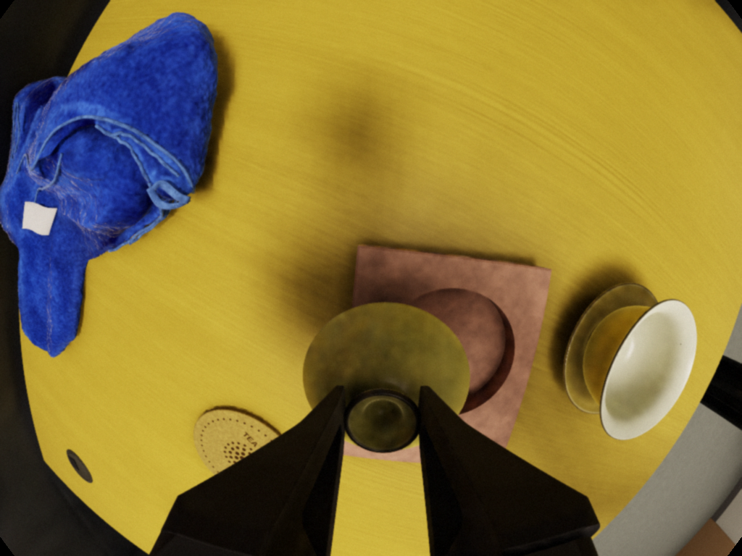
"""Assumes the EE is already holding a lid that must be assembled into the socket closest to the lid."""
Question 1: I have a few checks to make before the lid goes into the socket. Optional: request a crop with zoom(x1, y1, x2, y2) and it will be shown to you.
zoom(200, 96, 660, 556)
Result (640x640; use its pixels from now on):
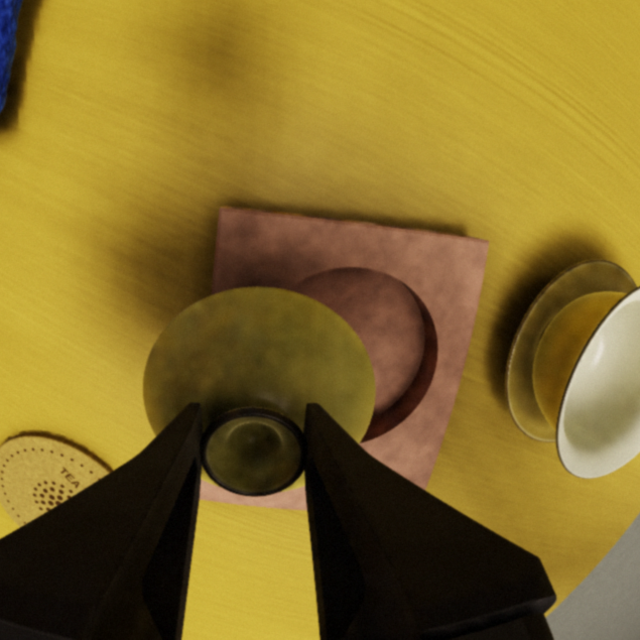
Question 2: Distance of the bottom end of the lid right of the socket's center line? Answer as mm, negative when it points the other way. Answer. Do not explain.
-33
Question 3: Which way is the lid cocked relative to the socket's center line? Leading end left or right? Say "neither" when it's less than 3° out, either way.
neither
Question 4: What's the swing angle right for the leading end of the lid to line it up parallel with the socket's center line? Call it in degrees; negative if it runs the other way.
-0.6
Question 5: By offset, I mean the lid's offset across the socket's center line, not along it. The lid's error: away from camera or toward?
Toward the camera.
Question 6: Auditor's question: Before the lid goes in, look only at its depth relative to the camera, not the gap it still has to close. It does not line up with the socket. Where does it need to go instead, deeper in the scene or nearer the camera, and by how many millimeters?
Deeper in the scene, 9 mm
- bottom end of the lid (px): [258, 400]
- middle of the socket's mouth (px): [346, 364]
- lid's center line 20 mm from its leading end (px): [255, 431]
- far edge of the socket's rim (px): [358, 443]
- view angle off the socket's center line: 24.7°
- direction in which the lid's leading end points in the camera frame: [0.08, -0.13, 0.99]
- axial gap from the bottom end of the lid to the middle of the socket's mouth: 35 mm
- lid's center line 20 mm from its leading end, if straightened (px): [256, 432]
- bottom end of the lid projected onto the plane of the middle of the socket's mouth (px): [260, 360]
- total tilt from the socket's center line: 0.7°
